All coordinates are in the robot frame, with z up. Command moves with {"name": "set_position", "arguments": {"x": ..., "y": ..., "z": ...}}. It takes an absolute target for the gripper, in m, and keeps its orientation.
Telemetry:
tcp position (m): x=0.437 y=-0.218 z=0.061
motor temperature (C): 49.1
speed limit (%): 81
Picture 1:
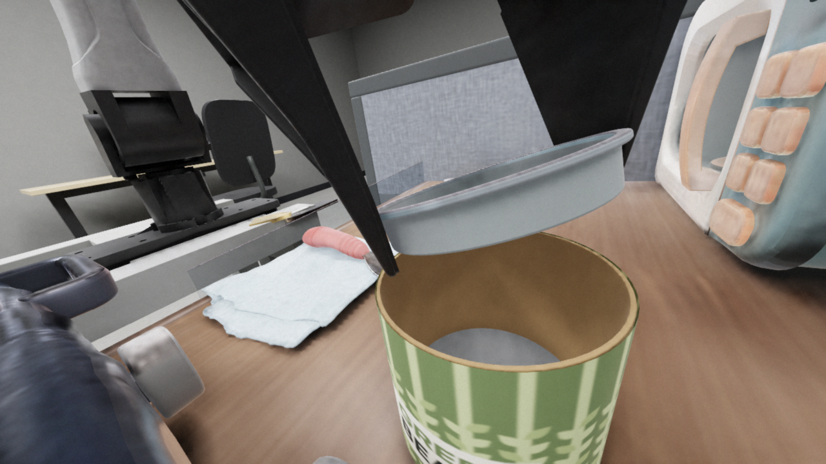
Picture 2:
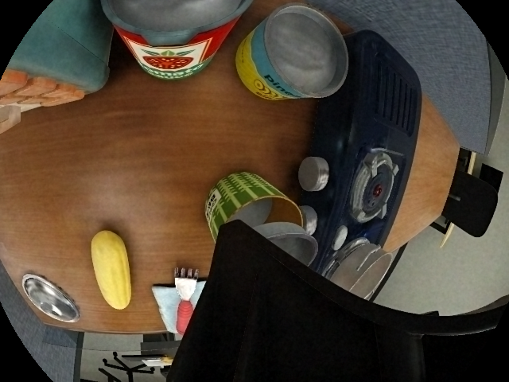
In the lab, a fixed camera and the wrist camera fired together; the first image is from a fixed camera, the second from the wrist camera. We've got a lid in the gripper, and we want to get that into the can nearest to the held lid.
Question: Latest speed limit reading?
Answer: 81%
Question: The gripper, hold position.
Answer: {"name": "set_position", "arguments": {"x": 0.437, "y": -0.218, "z": 0.061}}
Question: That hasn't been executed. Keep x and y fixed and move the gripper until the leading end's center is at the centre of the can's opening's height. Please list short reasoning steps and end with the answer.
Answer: Now at x=0.437 y=-0.218 z=0.061
Move by x=0.000 y=0.000 z=-0.014
x: 0.437 + 0.000 = 0.437
y: -0.218 + 0.000 = -0.218
z: 0.061 - 0.014 = 0.047
Answer: {"name": "set_position", "arguments": {"x": 0.437, "y": -0.218, "z": 0.047}}
